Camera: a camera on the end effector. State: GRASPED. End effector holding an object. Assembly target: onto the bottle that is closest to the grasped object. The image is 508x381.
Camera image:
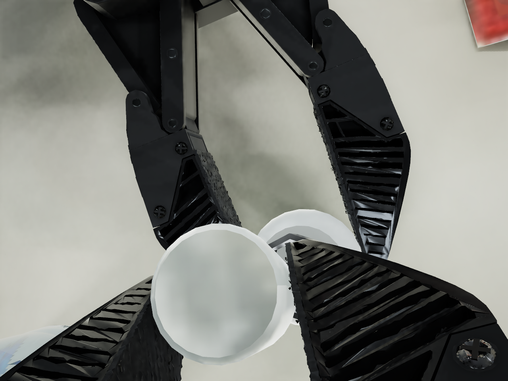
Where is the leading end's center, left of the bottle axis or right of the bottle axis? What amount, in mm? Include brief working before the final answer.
Leading end at [241, 296], bottle at [293, 275]
Gap along the axis ≈ 8.9 mm
Pushed straight on, it lands at [247, 292]
Its miss has a component of 45.2 px left
Scale that way ≈ 3.82 px/mm
Offset = 45.2 / 3.82 = 11.8 mm
=> Left, 11.8 mm
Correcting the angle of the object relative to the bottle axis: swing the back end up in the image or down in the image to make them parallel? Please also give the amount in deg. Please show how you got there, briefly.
Leading end at [241, 296]
20 mm back along its center line: [222, 292]
If it were straight, that would be at [221, 306]
The difference has a component of 14.0 px up in the image
At about 5.0 px/mm, that's 14.0 / 5.0 = 2.8 mm
Its back end leans asin(2.8 / 20) = 8° that way, so its leading end points down in the image
=> Down, 8°
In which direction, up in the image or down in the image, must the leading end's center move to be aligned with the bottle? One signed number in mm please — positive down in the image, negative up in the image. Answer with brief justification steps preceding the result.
Leading end at [241, 296], bottle at [293, 275]
Gap along the axis ≈ 8.9 mm
Pushed straight on, it lands at [247, 292]
Its miss has a component of 17.3 px down in the image
Scale that way ≈ 3.92 px/mm
Offset = 17.3 / 3.92 = 4.4 mm
=> -4.4
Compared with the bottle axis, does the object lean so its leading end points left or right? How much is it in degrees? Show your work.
Leading end at [241, 296]
20 mm back along its center line: [222, 292]
If it were straight, that would be at [221, 306]
The difference has a component of 0.9 px right
At about 4.78 px/mm, that's 0.9 / 4.78 = 0.2 mm
Its back end leans asin(0.2 / 20) = 1° that way, so its leading end points left
=> Left, 1°
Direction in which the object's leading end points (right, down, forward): [0.16, 0.24, 0.96]
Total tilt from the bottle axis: 8°
